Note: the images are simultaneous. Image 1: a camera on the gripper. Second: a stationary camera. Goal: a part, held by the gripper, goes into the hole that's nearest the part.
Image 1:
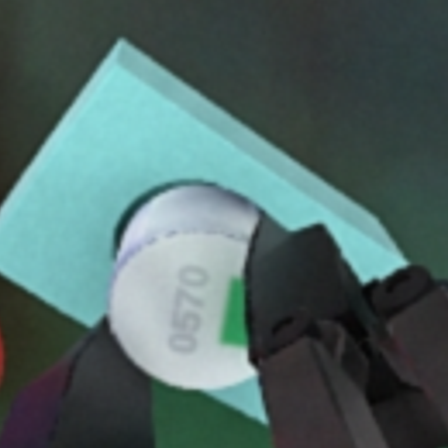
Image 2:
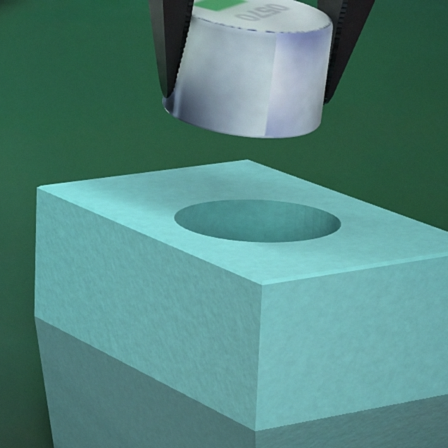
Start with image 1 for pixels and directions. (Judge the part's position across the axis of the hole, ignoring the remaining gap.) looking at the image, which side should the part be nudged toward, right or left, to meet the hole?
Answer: left

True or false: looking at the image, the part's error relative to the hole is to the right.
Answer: True

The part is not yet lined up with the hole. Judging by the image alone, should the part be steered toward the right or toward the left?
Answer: Toward the left

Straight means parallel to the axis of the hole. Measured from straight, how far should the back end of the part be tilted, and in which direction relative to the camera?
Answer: 3°, away from the camera

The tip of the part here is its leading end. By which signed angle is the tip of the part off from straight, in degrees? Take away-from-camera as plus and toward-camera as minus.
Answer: +3°

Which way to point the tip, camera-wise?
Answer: Toward the camera.

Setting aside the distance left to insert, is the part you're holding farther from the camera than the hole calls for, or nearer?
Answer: Nearer

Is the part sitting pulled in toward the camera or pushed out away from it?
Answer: Pulled in toward the camera, 9.0 mm.

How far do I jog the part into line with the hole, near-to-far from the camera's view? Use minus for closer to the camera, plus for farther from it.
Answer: +9.0 mm

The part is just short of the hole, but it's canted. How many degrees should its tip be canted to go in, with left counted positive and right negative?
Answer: +6°

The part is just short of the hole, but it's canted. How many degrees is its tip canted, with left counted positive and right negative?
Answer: -6°

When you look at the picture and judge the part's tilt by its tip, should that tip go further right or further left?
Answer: The tip should go further left.
